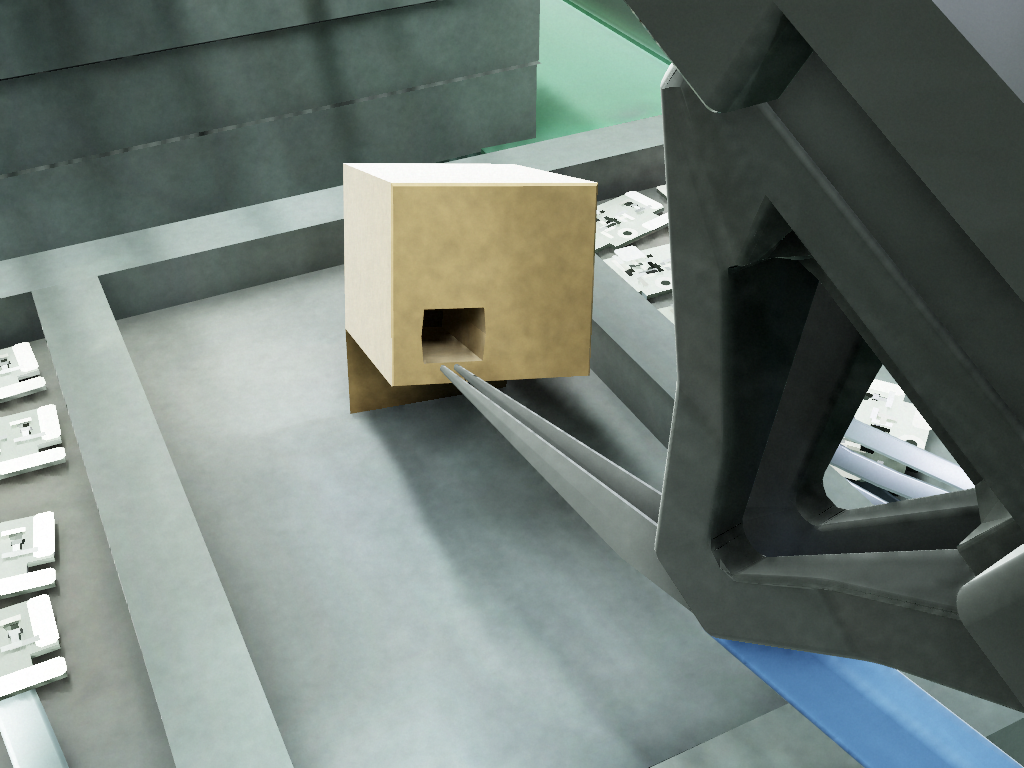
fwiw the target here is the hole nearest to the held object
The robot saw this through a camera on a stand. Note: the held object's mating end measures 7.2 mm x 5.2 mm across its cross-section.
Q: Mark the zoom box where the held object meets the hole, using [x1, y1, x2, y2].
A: [340, 210, 570, 440]
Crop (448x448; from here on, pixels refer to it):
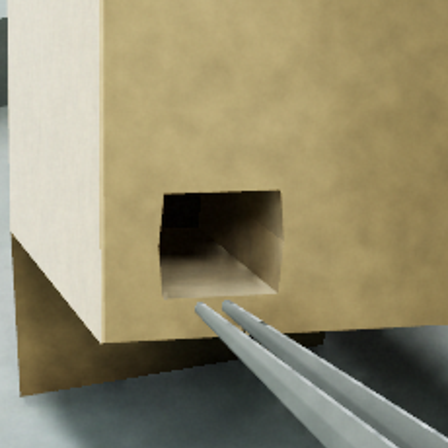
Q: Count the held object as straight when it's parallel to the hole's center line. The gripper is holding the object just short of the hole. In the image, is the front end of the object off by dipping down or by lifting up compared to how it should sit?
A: up
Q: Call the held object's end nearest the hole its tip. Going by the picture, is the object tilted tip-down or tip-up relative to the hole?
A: tip-up
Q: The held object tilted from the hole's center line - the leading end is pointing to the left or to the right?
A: Left
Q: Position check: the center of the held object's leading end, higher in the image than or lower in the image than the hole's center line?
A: Lower
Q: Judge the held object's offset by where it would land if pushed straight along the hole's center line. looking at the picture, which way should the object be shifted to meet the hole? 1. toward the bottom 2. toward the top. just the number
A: 2
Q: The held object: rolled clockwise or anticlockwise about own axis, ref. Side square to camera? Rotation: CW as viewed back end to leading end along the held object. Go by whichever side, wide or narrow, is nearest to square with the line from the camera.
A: Anticlockwise
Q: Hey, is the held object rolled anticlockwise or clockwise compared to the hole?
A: Clockwise
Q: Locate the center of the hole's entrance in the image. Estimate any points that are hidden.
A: [221, 244]
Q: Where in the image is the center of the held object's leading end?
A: [210, 305]
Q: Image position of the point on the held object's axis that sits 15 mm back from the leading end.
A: [313, 388]
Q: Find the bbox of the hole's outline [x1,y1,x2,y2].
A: [158, 189, 284, 299]
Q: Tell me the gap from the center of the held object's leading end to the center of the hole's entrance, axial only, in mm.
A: 5.9
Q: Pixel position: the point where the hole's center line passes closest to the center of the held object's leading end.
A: [238, 258]
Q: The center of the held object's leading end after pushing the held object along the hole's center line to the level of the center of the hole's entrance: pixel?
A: [195, 290]
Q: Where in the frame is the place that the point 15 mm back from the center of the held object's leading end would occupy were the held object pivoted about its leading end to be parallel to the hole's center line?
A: [255, 347]
